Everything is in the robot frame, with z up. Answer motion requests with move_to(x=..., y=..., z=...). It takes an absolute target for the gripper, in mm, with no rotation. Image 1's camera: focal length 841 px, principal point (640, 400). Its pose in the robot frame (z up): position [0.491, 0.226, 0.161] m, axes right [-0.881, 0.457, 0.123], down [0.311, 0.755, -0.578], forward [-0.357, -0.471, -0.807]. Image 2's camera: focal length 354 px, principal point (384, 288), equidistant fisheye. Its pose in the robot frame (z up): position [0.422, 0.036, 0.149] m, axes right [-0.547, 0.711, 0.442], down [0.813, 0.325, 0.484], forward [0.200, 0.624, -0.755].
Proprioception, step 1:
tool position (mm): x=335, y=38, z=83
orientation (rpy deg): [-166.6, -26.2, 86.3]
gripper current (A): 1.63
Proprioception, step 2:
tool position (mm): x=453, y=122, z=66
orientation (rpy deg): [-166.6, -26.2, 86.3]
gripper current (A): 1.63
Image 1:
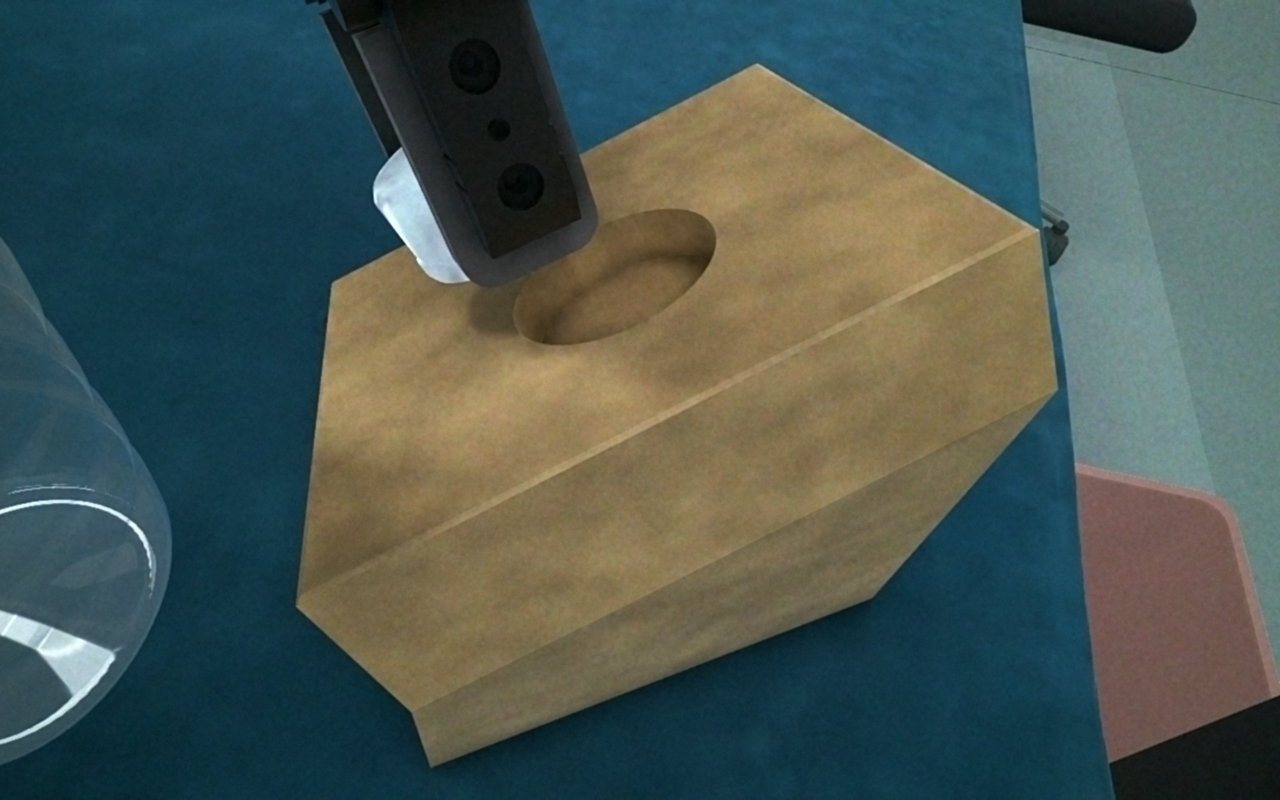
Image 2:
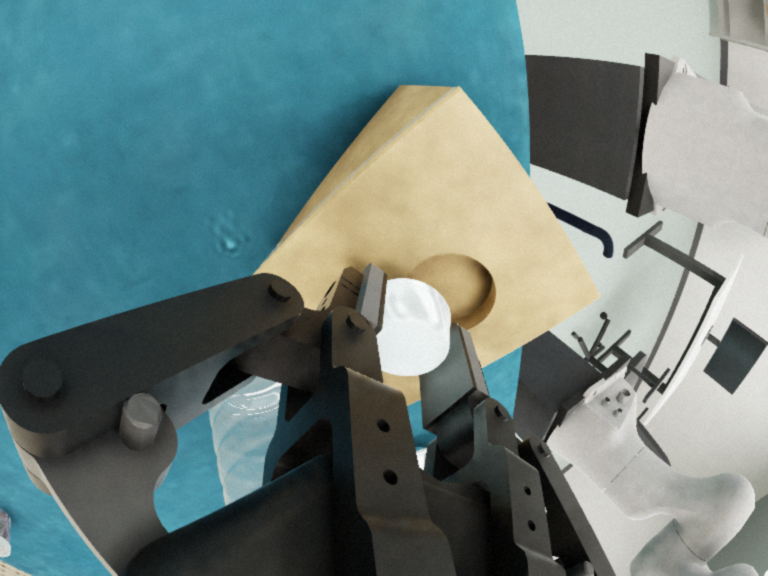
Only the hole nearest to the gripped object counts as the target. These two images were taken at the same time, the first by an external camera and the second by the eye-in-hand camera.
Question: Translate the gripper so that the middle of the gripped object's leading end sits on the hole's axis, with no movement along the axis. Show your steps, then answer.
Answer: Now at x=453, y=122, z=66
Move by x=-9, y=10, z=9
x: 453 - 9 = 444
y: 122 + 10 = 132
z: 66 + 9 = 75
Answer: move_to(x=444, y=132, z=75)

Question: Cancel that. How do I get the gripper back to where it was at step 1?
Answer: move_to(x=335, y=38, z=83)
